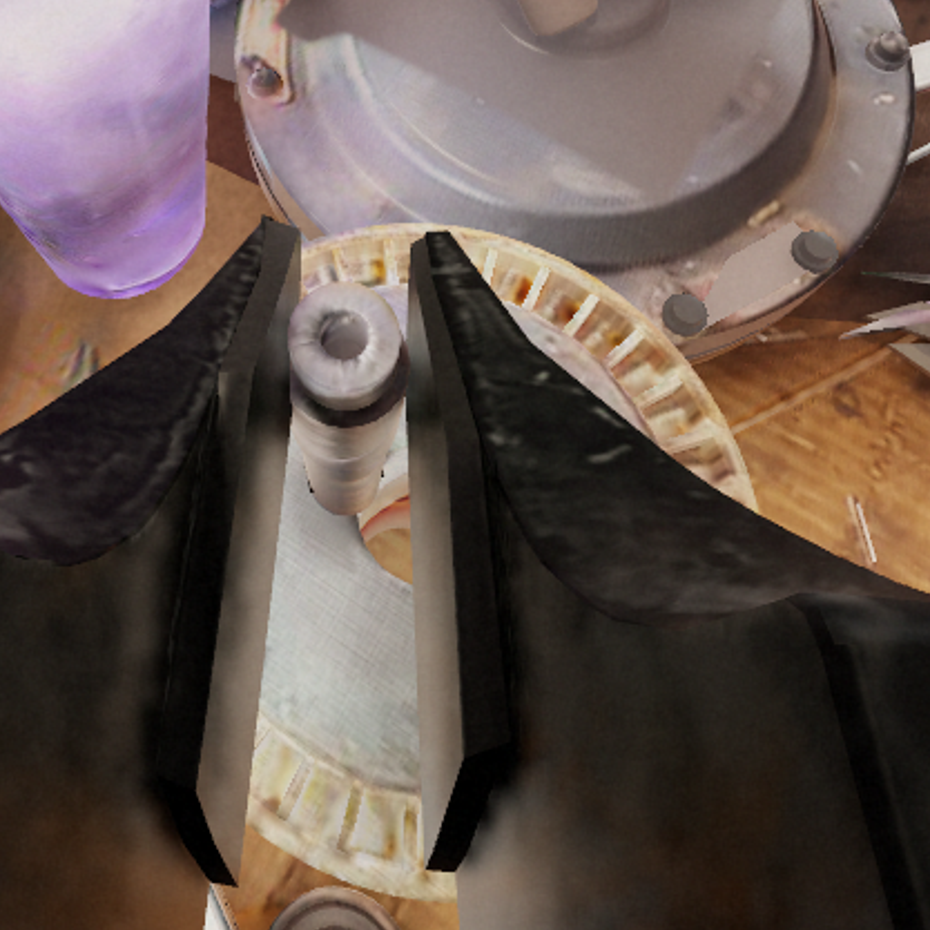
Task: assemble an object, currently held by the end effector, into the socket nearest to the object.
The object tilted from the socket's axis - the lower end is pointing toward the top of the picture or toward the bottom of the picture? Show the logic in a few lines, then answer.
Lower end at [343, 479]
50 mm back along its center line: [343, 438]
If it were straight, that would be at [346, 407]
The difference has a component of 30.2 px toward the bottom of the picture
At about 6.21 px/mm, that's 30.2 / 6.21 = 4.9 mm
Its back end leans asin(4.9 / 50) = 6° that way, so its lower end points toward the top of the picture
Answer: up
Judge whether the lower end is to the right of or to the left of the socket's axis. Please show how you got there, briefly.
Lower end at [343, 479], socket at [427, 513]
Gap along the axis ≈ 1.7 mm
Pushed straight in, it lands at [343, 481]
Its miss has a component of 81.2 px left
Scale that way ≈ 5.06 px/mm
Offset = 81.2 / 5.06 = 16.0 mm
Answer: left
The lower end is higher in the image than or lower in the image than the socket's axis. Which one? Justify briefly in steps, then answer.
Lower end at [343, 479], socket at [427, 513]
Gap along the axis ≈ 1.7 mm
Pushed straight in, it lands at [343, 481]
Its miss has a component of 33.7 px toward the top of the picture
Scale that way ≈ 5.18 px/mm
Offset = 33.7 / 5.18 = 6.5 mm
Answer: higher
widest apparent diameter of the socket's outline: 148 px
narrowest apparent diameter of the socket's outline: 137 px
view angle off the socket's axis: 12°
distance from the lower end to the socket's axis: 17.3 mm
